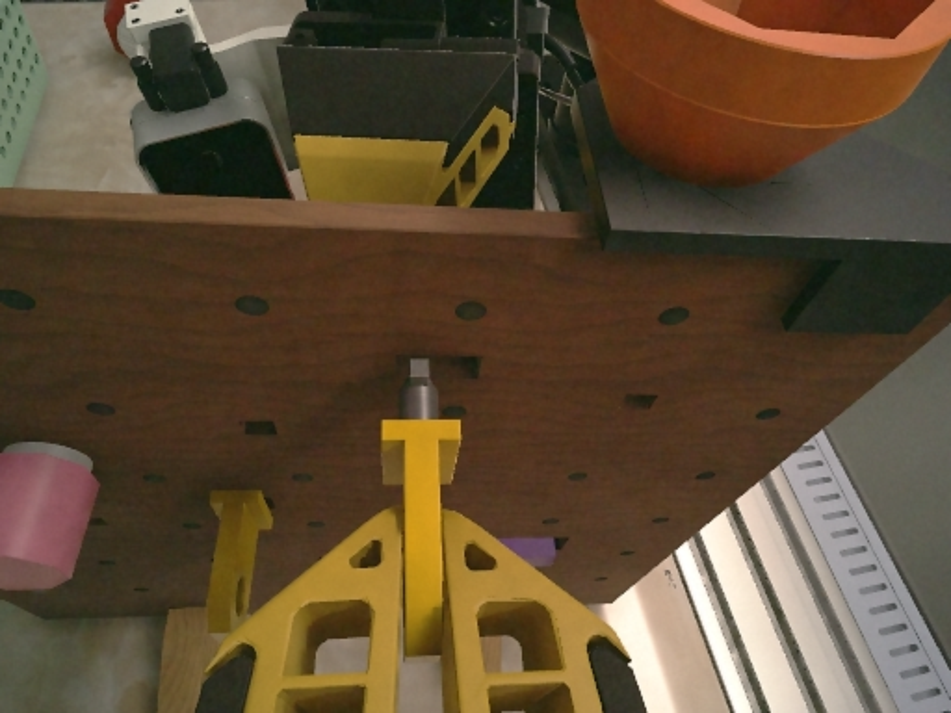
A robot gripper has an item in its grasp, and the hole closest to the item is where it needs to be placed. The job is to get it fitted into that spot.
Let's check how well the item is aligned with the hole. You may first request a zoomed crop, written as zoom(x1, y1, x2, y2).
zoom(210, 280, 640, 710)
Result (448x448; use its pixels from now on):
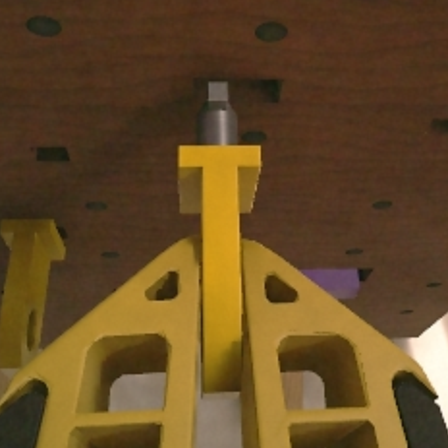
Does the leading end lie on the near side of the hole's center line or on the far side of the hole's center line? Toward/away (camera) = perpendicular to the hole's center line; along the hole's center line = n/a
Near side
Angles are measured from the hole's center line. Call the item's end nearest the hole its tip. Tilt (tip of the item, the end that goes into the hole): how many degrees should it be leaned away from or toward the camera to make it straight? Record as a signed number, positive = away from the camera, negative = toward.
3°
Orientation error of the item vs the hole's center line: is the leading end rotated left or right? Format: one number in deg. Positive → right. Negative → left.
-1
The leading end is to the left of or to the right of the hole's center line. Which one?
Left
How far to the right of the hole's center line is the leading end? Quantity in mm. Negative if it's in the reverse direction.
-4
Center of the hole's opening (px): (237, 90)
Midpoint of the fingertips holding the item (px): (218, 251)
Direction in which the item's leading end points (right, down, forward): [-0.06, -0.87, 0.49]
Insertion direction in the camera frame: [-0.05, -0.84, 0.54]
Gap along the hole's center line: 5 mm
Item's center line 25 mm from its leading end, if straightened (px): (216, 222)
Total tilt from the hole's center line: 3°
